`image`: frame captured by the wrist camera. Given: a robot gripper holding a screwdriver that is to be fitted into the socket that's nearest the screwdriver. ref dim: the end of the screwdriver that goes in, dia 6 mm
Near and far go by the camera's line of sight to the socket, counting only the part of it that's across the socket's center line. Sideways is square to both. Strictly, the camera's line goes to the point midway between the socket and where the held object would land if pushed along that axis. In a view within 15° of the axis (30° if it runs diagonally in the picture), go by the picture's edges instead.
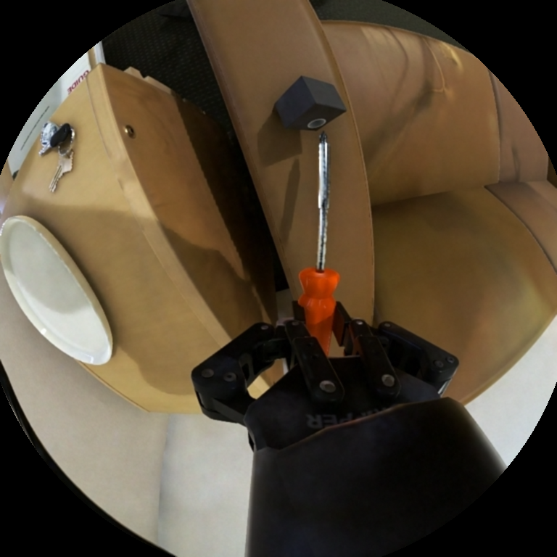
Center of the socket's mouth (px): (316, 123)
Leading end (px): (323, 130)
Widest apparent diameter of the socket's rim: 16 px
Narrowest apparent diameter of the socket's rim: 6 px
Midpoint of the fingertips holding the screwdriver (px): (315, 310)
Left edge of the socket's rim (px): (309, 126)
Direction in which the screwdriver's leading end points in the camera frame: [0.01, -0.94, -0.33]
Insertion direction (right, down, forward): [-0.32, -0.92, -0.23]
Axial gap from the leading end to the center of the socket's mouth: 4 mm
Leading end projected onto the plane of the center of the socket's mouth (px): (321, 126)
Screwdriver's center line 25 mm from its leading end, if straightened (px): (336, 161)
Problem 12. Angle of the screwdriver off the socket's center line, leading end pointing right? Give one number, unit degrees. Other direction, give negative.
20
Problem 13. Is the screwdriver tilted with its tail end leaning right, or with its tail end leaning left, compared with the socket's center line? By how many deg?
20 degrees left
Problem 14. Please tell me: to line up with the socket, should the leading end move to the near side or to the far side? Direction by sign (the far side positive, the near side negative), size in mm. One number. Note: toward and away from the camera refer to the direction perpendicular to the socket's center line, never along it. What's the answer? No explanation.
-7
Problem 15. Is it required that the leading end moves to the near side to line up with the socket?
Yes
